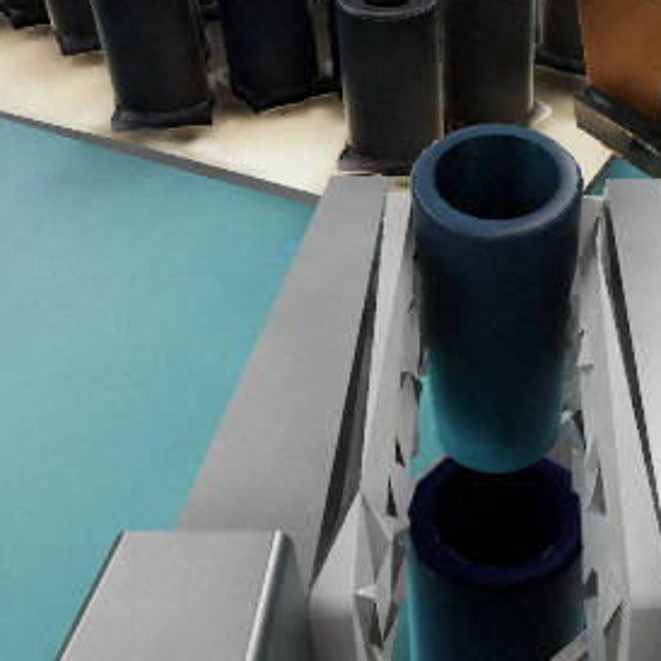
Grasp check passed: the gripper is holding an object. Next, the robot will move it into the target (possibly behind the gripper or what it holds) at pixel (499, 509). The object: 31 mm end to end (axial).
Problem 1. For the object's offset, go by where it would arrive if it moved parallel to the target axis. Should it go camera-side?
Yes.

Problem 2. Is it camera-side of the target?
No.

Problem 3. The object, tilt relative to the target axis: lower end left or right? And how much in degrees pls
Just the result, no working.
0°

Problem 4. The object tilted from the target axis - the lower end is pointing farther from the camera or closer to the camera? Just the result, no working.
Farther

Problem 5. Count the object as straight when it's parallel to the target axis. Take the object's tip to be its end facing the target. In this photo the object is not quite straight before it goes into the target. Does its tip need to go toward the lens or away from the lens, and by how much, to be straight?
Toward the lens, 11°

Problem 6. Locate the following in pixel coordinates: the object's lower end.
(497, 420)

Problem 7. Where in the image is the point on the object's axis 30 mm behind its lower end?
(496, 186)

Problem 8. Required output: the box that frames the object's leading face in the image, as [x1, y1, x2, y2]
[432, 369, 561, 476]

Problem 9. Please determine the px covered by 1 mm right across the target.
10.0

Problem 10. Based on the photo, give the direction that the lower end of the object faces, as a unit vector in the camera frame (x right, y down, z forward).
[-0.03, 0.61, 0.79]

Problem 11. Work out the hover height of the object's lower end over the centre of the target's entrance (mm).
8.5 mm

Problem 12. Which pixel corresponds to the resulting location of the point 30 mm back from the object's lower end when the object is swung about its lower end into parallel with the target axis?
(501, 142)

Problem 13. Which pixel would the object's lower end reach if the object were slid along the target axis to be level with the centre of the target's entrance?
(496, 478)
